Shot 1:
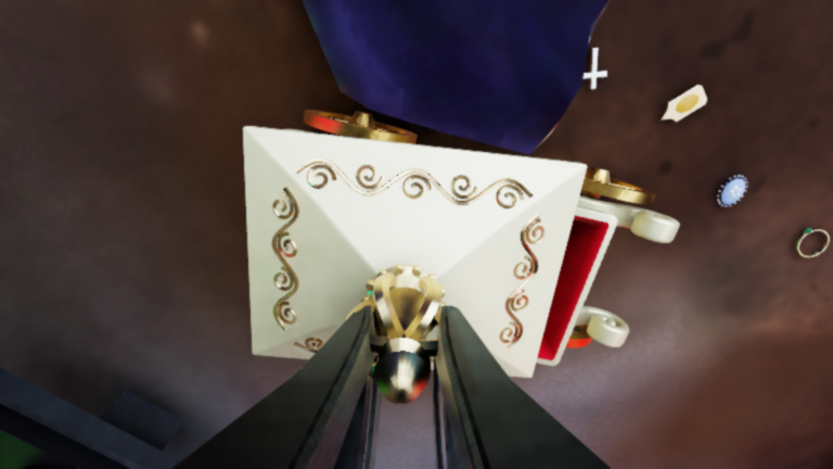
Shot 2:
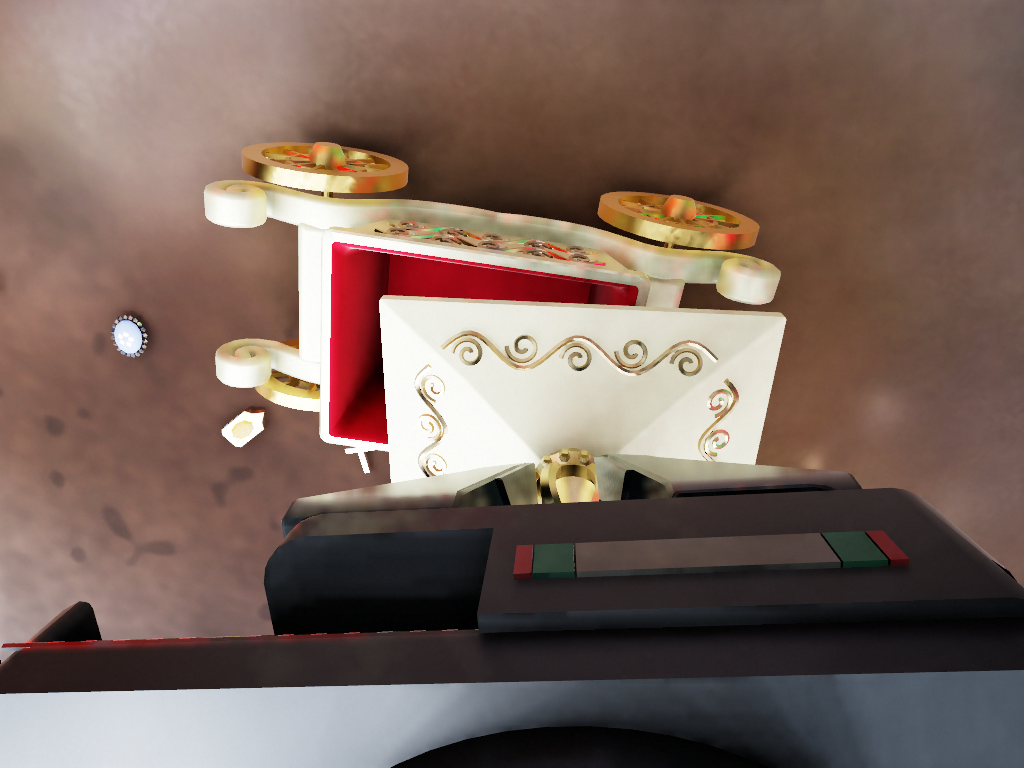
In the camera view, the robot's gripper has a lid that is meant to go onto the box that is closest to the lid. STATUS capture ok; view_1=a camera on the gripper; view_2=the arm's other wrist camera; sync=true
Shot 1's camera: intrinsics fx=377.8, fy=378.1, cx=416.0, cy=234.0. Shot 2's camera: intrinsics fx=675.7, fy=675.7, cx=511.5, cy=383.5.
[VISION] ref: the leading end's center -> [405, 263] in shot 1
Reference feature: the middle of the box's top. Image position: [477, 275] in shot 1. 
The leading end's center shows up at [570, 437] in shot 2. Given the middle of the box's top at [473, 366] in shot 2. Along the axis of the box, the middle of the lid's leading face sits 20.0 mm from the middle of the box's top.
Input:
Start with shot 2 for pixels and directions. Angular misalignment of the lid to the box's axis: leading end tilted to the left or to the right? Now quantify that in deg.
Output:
right, 1 degree
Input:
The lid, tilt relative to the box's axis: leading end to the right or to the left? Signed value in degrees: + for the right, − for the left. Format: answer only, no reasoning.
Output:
1
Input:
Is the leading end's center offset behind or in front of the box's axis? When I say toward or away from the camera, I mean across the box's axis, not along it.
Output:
behind
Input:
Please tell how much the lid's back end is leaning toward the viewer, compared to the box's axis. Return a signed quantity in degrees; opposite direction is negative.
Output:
1
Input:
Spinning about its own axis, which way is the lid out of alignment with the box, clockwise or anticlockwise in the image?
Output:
It's out anticlockwise.
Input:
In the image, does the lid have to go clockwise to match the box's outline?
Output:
Yes.
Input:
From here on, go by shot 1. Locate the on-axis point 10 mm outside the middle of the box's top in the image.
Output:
[481, 287]
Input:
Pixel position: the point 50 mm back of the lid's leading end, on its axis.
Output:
[401, 367]
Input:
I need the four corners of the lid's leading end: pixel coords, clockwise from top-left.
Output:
[247, 125], [583, 162], [529, 371], [256, 349]
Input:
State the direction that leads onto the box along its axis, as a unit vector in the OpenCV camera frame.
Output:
[0.00, -0.33, 0.95]
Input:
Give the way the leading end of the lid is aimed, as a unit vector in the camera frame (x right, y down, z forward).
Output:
[-0.01, -0.34, 0.94]
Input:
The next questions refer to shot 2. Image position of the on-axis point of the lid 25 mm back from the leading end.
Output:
[571, 490]
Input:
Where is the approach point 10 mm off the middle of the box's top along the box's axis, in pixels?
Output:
[470, 381]
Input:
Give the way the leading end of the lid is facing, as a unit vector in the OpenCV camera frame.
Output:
[0.06, -0.44, 0.90]
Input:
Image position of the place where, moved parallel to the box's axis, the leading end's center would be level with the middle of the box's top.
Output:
[568, 401]
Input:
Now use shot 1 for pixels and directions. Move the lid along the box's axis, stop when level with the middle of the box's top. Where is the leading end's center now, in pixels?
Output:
[407, 242]
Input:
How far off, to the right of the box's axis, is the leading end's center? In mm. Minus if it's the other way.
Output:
-24.1
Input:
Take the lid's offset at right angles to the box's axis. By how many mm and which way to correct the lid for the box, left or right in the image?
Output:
24.1 mm right
